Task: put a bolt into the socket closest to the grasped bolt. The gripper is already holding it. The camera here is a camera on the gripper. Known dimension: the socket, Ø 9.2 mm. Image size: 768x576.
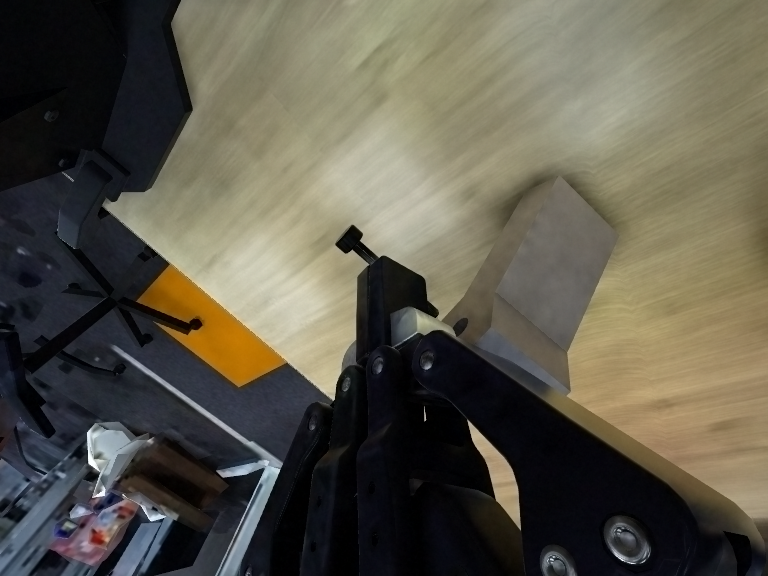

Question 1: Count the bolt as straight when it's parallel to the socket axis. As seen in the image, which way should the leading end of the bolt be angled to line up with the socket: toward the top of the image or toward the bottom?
top

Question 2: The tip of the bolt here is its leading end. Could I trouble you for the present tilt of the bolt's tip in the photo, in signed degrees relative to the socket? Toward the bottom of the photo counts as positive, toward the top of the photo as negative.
+3°

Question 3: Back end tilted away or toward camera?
toward

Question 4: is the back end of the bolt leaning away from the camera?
no

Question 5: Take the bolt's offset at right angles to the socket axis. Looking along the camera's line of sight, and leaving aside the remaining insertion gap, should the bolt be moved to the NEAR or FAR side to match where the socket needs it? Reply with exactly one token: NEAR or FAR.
NEAR

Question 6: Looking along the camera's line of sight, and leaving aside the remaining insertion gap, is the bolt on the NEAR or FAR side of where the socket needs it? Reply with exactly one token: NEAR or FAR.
FAR

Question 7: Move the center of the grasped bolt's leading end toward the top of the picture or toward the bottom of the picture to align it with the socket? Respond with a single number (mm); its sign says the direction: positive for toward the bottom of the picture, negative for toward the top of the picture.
-2
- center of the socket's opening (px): [459, 327]
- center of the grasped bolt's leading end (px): [436, 315]
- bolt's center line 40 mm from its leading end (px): [358, 247]
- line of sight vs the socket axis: 64°
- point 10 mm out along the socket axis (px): [439, 312]
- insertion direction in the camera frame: [0.77, 0.60, 0.23]
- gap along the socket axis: 8 mm
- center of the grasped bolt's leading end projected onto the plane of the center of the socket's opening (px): [451, 327]
